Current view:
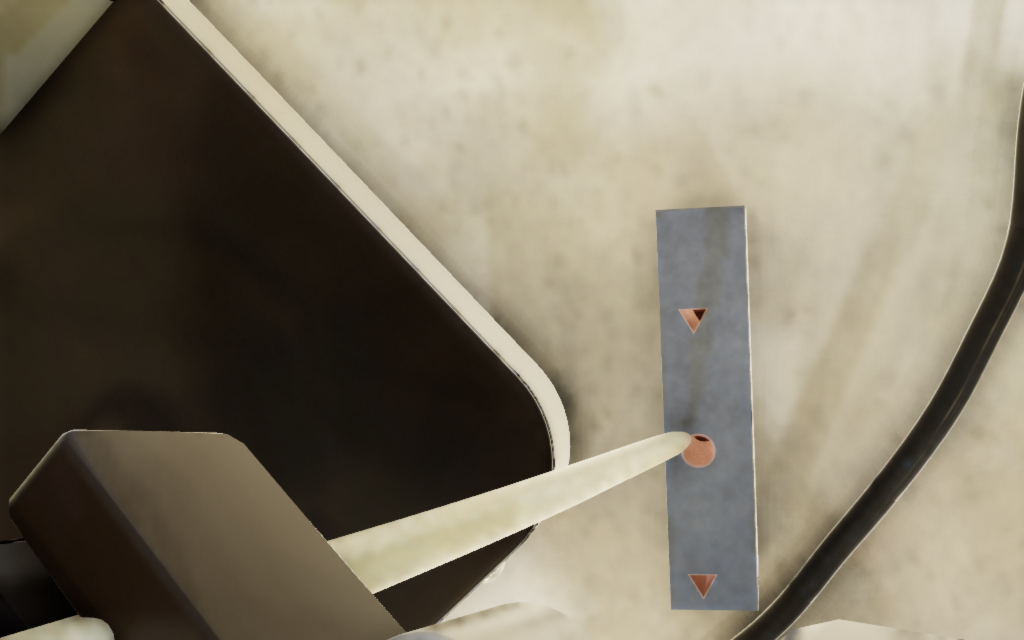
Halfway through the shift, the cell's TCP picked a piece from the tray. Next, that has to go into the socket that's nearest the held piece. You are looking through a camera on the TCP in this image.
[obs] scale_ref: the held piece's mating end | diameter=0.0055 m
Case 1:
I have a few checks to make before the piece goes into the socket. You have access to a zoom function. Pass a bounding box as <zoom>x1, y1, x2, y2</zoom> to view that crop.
<zoom>640, 380, 740, 480</zoom>
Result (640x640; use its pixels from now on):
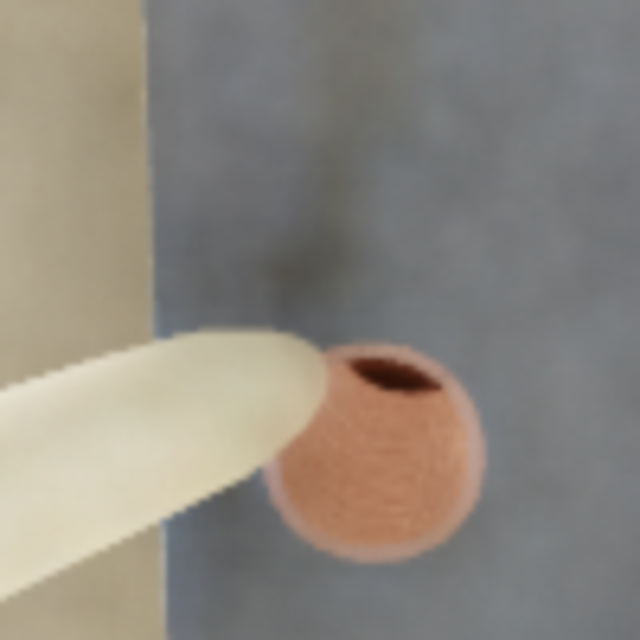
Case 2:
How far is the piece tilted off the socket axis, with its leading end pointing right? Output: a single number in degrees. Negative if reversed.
7.9
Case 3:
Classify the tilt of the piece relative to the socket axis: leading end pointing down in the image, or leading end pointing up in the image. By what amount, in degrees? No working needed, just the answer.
4.6 deg down
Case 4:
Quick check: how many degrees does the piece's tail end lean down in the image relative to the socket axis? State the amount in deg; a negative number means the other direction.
-4.6
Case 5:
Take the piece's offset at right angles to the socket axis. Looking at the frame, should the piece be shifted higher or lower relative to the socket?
Lower
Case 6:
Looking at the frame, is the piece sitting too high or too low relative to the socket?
Too high
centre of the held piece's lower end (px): (295, 374)
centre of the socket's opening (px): (372, 452)
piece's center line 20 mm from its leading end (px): (178, 418)
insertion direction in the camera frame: [0.20, -0.06, 0.98]
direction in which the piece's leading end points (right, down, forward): [0.33, 0.02, 0.94]
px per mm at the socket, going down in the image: 27.9
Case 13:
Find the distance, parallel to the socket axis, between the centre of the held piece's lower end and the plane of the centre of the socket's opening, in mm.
Can't tell exactly from nearly end-on: about 0 to 9 mm. A side view would help.
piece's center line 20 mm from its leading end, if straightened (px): (261, 470)
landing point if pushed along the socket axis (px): (297, 370)
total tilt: 9.1 deg
